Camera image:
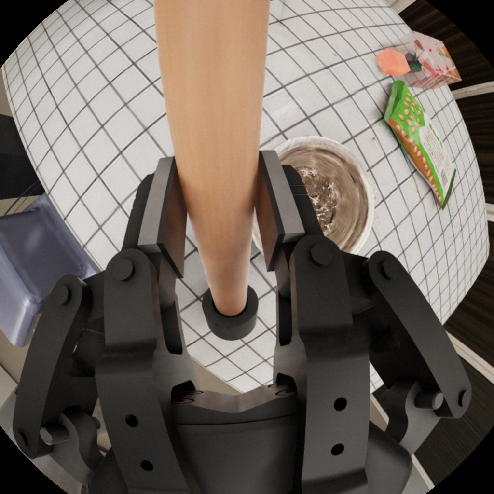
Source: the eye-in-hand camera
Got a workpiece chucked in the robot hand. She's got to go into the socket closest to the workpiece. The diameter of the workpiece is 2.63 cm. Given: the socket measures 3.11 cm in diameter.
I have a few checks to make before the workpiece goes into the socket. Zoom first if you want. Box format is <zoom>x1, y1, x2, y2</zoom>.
<zoom>130, 190, 310, 370</zoom>
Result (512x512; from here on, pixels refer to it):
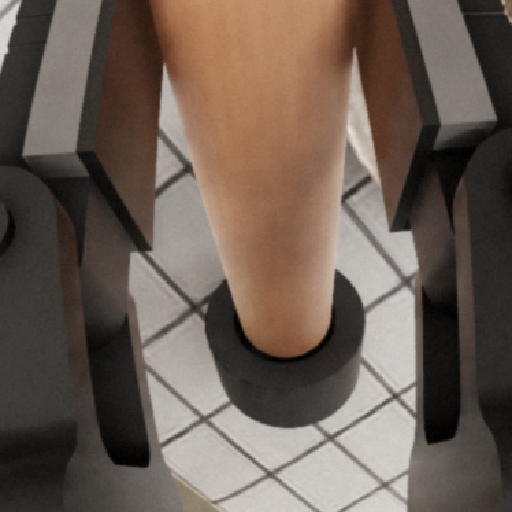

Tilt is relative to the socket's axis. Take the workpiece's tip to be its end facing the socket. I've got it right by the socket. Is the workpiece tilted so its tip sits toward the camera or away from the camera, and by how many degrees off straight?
Tip away from the camera, 11.7°

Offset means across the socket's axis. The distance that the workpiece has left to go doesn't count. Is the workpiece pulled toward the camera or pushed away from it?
pulled

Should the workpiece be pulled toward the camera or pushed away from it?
pushed

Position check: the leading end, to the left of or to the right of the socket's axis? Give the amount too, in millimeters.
right, 0.4 mm

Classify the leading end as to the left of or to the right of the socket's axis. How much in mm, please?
right, 0.4 mm
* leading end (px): (285, 316)
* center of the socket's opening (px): (284, 317)
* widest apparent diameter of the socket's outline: 103 px
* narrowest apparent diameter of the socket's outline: 87 px
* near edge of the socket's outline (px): (288, 362)
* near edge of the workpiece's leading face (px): (289, 358)
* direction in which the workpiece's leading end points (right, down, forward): [-0.03, 0.56, 0.83]
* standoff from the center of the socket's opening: 3.9 mm
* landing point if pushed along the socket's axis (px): (286, 323)
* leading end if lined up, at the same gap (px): (284, 310)
